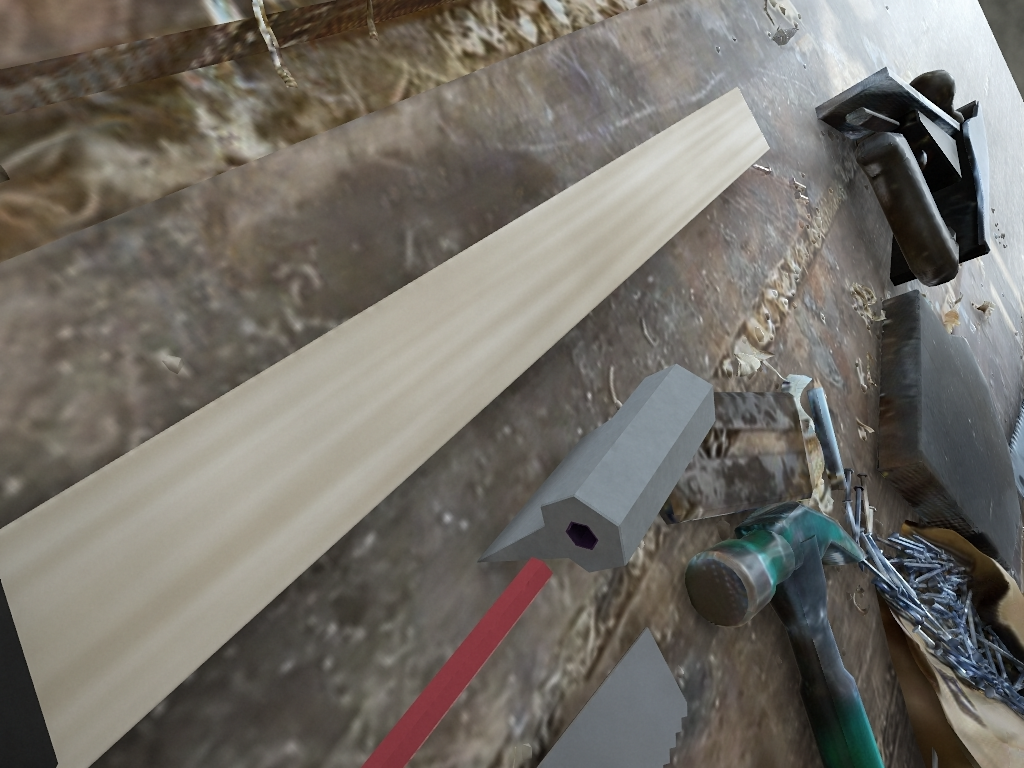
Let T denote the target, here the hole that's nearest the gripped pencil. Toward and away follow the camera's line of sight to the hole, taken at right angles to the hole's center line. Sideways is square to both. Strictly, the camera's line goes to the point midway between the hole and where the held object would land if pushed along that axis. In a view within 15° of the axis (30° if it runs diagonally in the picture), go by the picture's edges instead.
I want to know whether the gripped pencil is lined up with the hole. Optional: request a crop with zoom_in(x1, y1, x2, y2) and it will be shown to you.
zoom_in(440, 480, 670, 710)
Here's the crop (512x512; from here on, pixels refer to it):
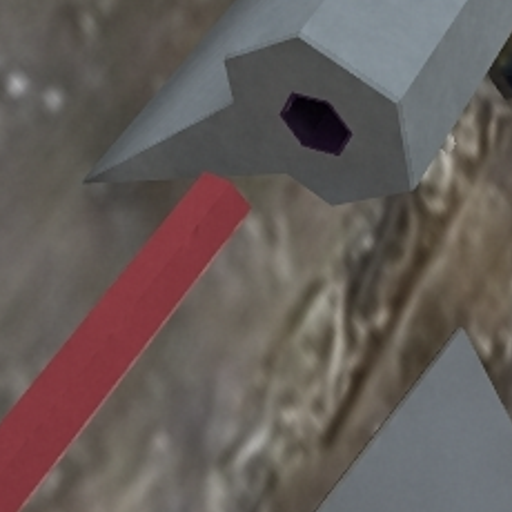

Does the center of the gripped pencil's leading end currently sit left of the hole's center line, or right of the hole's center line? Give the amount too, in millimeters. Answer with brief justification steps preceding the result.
Leading end at (224, 196), hole at (315, 124)
Gap along the axis ≈ 11.5 mm
Pushed straight in, it lands at (285, 114)
Its miss has a component of 30.4 px left
Scale that way ≈ 10.74 px/mm
Offset = 30.4 / 10.74 = 2.8 mm
Answer: left, 2.8 mm

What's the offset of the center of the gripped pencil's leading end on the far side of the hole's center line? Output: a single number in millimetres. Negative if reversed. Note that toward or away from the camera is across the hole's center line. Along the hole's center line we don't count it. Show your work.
Leading end at (224, 196), hole at (315, 124)
Gap along the axis ≈ 11.5 mm
Pushed straight in, it lands at (285, 114)
Its miss has a component of 10.8 px farther from the camera
Scale that way ≈ 6.44 px/mm
Offset = 10.8 / 6.44 = 1.7 mm
Answer: 1.7

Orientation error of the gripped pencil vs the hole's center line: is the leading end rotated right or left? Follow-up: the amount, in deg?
right, 2°

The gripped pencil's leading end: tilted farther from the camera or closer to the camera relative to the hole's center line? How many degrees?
closer, 7°

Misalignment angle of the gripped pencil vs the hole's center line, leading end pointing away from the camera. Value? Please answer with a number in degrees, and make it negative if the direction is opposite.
-7

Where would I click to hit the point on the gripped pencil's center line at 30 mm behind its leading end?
(9, 468)

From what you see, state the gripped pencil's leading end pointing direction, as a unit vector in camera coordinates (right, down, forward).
[0.59, -0.55, 0.59]

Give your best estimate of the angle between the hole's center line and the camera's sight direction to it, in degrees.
52°

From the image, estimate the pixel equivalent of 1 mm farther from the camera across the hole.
6.5

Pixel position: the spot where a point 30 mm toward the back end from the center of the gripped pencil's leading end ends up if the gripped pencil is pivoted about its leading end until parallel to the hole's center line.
(26, 463)

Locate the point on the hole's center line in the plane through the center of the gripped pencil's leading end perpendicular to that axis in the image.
(255, 207)
